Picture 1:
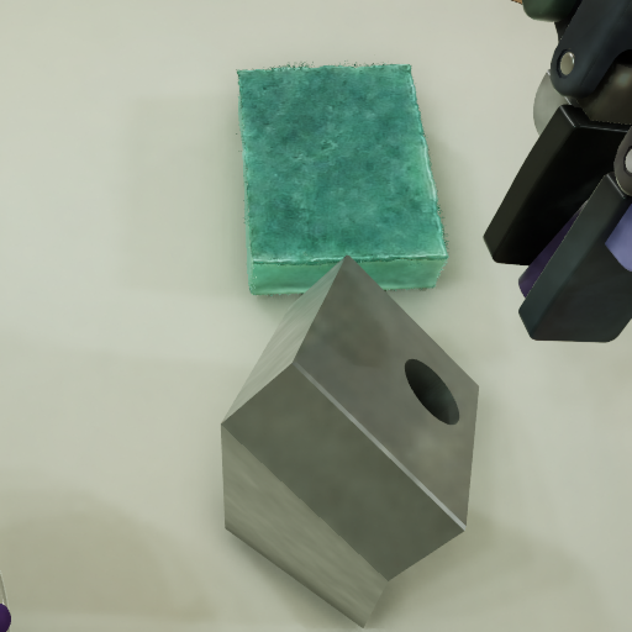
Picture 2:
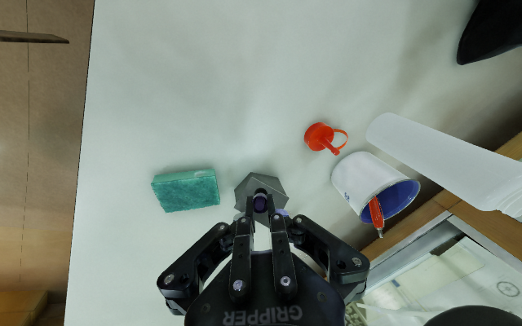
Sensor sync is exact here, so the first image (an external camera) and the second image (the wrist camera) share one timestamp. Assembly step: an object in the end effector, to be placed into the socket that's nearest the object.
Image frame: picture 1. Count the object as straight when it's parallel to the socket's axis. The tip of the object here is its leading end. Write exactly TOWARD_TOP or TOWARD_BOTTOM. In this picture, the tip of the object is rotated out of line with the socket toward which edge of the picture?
TOWARD_BOTTOM
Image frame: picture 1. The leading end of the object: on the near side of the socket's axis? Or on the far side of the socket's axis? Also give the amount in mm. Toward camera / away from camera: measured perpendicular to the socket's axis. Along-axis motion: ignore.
near side, 2.1 mm
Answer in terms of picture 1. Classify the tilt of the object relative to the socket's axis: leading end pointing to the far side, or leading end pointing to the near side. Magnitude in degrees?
far side, 5°
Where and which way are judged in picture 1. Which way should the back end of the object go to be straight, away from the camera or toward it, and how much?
Away from the camera, 5 degrees.
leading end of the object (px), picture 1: (543, 302)
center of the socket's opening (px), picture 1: (432, 391)
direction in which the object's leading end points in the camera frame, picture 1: [-0.58, 0.65, 0.49]
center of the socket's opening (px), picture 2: (260, 194)
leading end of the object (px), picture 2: (260, 199)
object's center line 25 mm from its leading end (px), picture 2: (259, 205)
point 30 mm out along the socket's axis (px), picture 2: (260, 197)
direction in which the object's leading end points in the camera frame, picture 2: [0.04, -0.03, 1.00]
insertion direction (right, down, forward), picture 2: [0.03, 0.10, 0.99]
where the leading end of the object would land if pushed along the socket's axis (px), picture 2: (261, 196)
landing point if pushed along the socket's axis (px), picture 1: (427, 391)
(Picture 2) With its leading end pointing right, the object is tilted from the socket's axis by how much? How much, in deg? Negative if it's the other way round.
0
